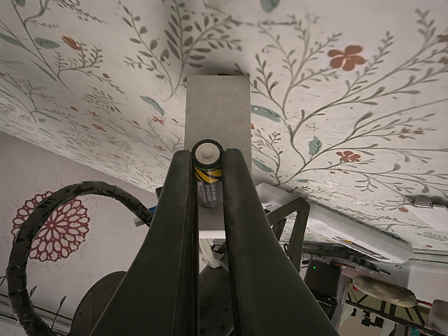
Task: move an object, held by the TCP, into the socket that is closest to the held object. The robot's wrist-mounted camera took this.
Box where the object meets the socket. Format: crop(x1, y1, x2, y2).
crop(160, 170, 260, 270)
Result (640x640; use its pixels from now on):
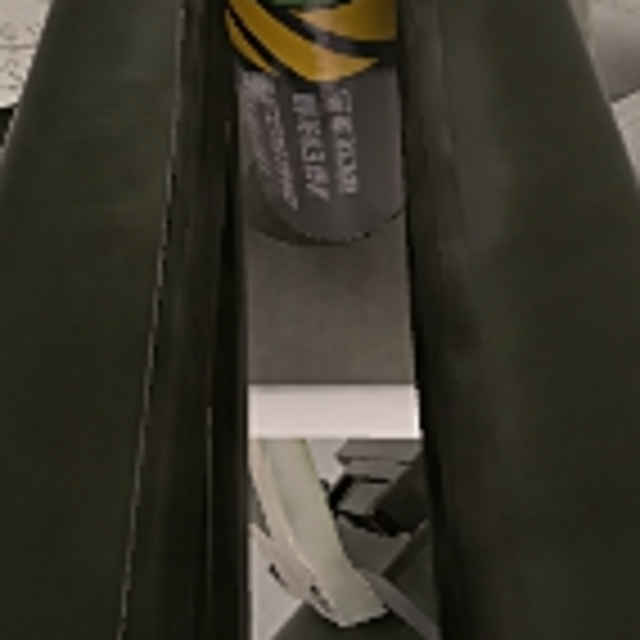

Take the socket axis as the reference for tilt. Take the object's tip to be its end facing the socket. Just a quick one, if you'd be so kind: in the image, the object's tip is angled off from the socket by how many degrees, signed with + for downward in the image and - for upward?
+6°

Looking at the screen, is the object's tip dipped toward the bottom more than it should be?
Yes

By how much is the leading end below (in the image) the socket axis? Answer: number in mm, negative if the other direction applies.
3

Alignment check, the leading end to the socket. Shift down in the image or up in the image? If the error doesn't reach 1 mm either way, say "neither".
up
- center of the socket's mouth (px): [319, 134]
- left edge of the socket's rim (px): [204, 134]
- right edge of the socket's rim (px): [433, 134]
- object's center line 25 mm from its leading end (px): [321, 34]
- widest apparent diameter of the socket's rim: 229 px
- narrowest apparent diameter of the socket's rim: 219 px
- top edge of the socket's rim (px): [320, 25]
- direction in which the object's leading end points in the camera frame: [0.00, 0.39, 0.92]
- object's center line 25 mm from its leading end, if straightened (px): [320, 77]
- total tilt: 6°
